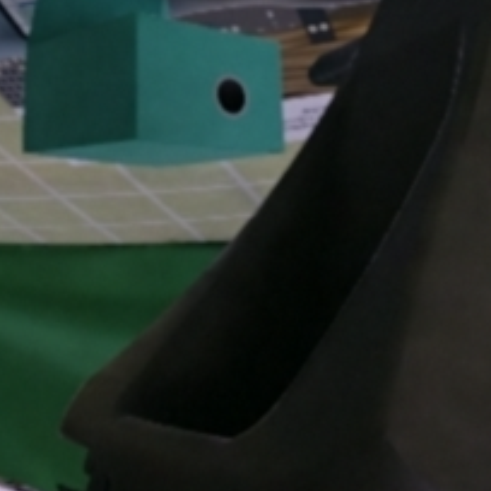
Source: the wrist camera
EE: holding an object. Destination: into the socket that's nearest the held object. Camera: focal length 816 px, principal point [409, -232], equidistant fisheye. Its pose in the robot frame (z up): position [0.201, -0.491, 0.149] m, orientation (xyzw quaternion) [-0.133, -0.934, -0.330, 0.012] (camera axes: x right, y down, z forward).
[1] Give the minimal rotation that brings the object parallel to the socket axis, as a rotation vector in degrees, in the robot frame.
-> [-3, 1, -10]
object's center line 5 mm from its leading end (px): [335, 67]
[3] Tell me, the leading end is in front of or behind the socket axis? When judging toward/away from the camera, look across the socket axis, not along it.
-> in front
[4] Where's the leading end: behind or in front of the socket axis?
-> in front
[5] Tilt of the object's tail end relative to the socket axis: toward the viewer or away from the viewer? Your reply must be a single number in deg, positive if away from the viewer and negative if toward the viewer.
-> -7
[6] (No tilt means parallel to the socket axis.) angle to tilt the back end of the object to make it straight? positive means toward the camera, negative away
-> -7°
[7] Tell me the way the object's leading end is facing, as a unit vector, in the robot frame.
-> [0.81, 0.57, -0.18]
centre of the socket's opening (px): [231, 96]
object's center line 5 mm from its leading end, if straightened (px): [339, 70]
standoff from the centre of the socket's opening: 25.9 mm
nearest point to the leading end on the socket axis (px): [329, 74]
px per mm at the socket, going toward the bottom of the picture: 5.2
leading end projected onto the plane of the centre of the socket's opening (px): [219, 97]
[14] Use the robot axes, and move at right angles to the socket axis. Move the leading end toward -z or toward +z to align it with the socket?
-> -z
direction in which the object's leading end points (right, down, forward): [-0.66, 0.52, 0.54]
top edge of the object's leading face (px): [312, 62]
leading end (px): [317, 75]
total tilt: 10 degrees
